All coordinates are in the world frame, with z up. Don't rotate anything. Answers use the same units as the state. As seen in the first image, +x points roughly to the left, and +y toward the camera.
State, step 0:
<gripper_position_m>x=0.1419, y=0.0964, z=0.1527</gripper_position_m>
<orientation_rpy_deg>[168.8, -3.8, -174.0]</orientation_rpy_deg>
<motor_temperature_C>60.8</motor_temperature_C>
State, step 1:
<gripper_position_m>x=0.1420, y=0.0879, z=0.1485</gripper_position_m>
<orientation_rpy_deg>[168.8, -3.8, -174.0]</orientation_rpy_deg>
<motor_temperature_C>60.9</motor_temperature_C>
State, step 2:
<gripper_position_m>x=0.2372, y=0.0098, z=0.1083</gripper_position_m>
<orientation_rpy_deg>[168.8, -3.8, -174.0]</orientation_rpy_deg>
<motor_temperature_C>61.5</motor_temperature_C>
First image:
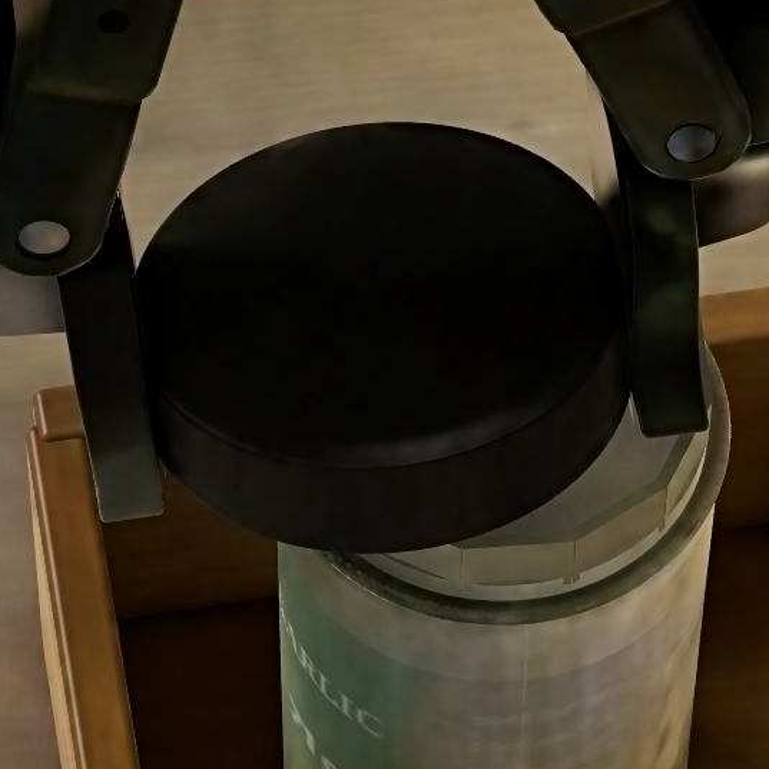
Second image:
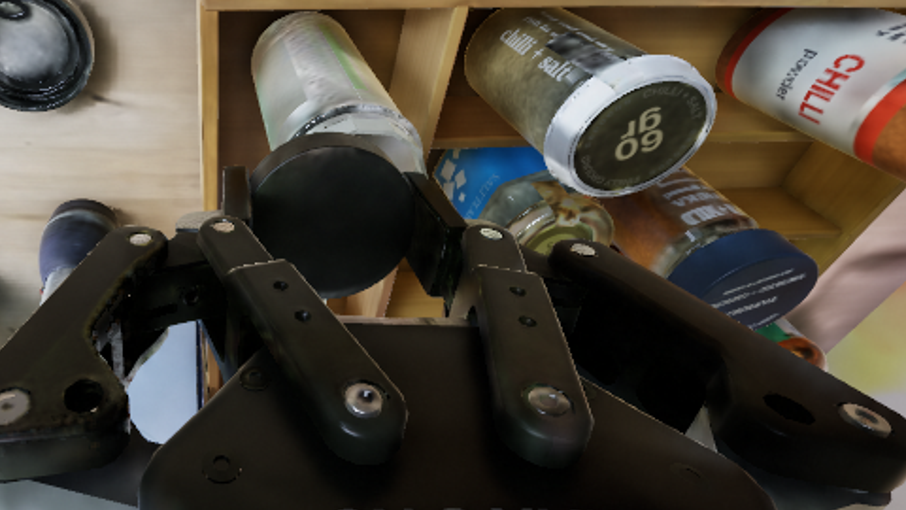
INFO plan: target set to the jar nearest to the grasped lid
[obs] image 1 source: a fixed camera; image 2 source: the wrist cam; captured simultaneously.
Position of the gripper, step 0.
x=0.1419, y=0.0964, z=0.1527
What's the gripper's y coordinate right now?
0.0098 m
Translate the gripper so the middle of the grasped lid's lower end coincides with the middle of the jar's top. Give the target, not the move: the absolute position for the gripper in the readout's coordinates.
x=0.2255, y=0.0055, z=0.1023
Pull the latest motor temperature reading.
61.5 C
